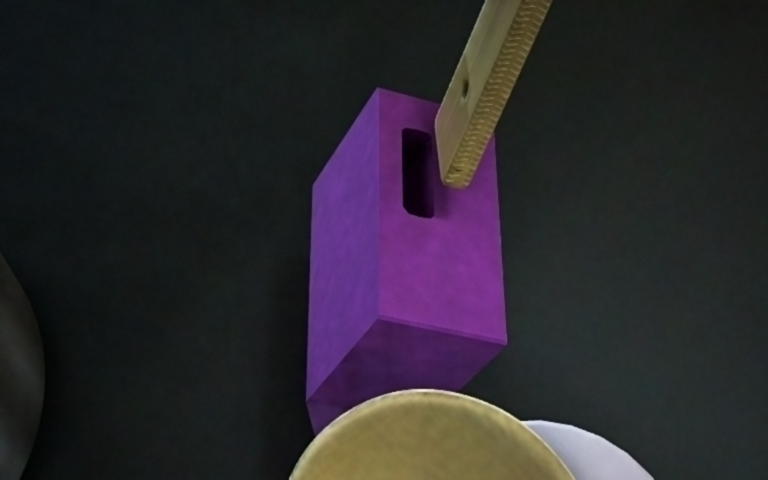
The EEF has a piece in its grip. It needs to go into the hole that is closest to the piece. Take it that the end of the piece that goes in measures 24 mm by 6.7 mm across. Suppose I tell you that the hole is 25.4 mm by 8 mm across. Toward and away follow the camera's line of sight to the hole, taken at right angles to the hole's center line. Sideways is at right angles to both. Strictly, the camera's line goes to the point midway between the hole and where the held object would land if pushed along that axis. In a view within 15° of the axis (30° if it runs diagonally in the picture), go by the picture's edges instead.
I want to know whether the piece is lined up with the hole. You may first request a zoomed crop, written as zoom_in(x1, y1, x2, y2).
zoom_in(330, 0, 670, 340)
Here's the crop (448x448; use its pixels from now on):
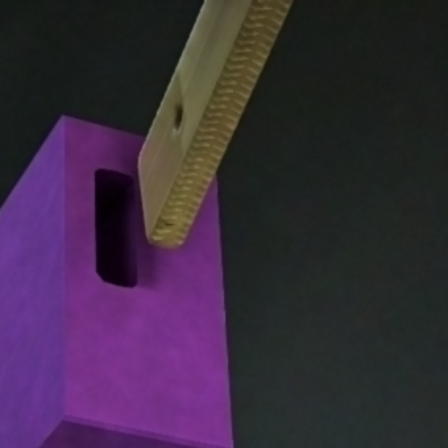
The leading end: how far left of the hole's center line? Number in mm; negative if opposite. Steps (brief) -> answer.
Leading end at (155, 208), hole at (115, 226)
Gap along the axis ≈ 8.5 mm
Pushed straight in, it lands at (135, 234)
Its miss has a component of 20.4 px right
Scale that way ≈ 5.56 px/mm
Offset = 20.4 / 5.56 = 3.7 mm
Answer: -3.7
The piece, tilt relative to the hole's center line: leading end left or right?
right
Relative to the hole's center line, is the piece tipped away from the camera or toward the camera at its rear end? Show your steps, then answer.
If it were straight, the piece would be seen about 44° from end-on
It's seen about 52° from end-on
Its rear end leans 52 - 44 = 8° away from the camera, so its leading end points toward the camera
Answer: away
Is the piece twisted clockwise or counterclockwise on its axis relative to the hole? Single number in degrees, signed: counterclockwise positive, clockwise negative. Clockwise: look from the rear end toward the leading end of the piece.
-1
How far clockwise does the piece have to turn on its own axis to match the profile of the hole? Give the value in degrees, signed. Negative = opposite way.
-1
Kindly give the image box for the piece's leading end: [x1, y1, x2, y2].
[135, 165, 176, 253]
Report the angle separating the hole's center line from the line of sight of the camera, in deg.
42 deg
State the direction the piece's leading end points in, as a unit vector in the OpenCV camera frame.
[-0.30, 0.67, 0.68]
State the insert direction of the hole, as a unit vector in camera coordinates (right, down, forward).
[-0.39, 0.50, 0.77]
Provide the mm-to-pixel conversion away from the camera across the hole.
4.1
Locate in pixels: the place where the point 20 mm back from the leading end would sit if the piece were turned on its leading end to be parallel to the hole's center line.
(207, 143)
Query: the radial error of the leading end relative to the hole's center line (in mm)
4.0 mm
